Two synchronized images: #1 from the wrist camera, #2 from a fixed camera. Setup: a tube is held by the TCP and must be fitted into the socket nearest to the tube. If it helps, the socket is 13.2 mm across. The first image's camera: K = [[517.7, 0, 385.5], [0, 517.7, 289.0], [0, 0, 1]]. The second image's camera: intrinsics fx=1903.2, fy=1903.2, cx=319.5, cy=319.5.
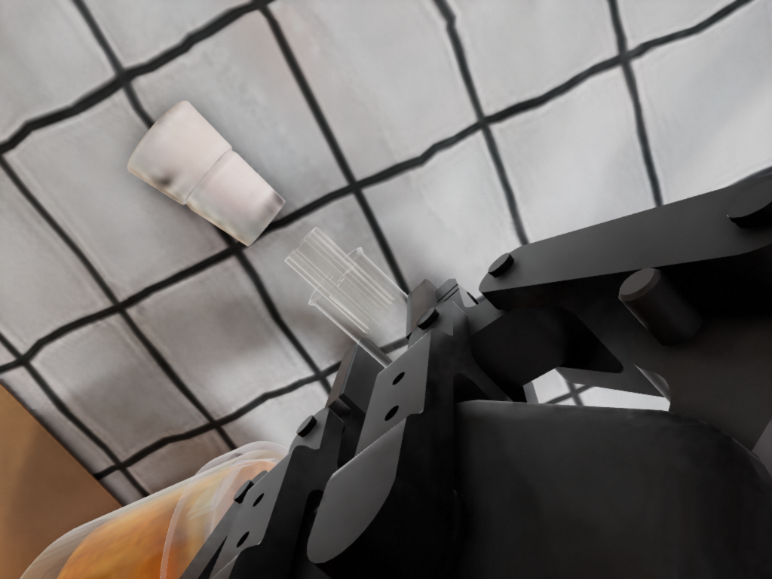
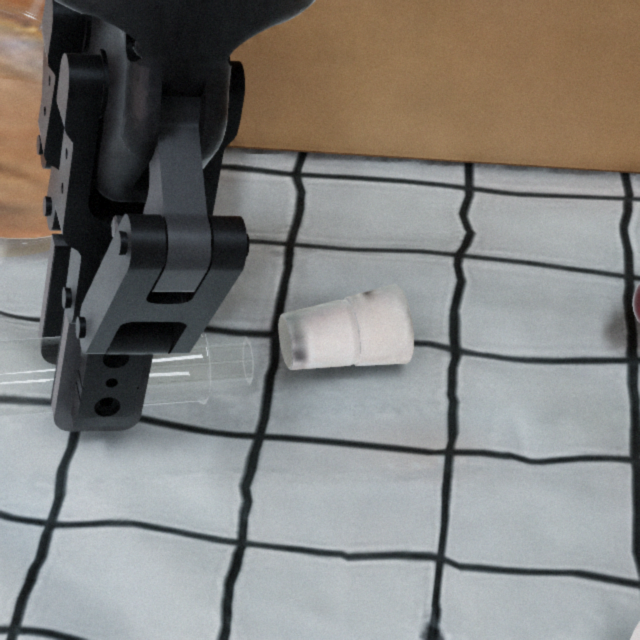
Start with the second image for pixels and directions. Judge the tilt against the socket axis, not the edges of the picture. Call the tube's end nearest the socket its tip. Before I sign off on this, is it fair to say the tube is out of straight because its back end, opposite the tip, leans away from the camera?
No

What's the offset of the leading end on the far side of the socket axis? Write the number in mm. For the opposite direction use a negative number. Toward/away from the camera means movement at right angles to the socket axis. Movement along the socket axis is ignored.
2.8

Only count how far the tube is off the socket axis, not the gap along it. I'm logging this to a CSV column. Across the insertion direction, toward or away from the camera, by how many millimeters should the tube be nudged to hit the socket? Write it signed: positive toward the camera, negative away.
2.8

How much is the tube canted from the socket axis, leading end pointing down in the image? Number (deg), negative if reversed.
4.8

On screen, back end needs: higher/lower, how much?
Lower, 4.8°

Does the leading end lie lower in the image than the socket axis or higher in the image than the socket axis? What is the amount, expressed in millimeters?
Lower, 3.3 mm

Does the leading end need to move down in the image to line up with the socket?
No
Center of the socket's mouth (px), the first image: [267, 224]
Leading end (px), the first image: [300, 243]
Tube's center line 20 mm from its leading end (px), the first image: [355, 293]
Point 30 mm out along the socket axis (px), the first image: [356, 296]
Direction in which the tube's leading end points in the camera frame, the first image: [-0.71, -0.66, -0.23]
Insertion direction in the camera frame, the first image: [-0.73, -0.61, -0.30]
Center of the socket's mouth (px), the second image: [285, 342]
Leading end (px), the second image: [248, 360]
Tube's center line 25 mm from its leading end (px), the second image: [153, 367]
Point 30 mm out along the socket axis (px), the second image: [173, 359]
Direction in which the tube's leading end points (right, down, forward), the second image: [0.96, -0.07, 0.26]
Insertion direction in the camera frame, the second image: [0.96, -0.15, 0.24]
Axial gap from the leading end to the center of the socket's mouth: 10.0 mm
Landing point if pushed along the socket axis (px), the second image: [285, 354]
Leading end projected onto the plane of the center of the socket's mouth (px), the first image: [270, 219]

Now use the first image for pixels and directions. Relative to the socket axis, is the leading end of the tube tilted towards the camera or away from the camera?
Away
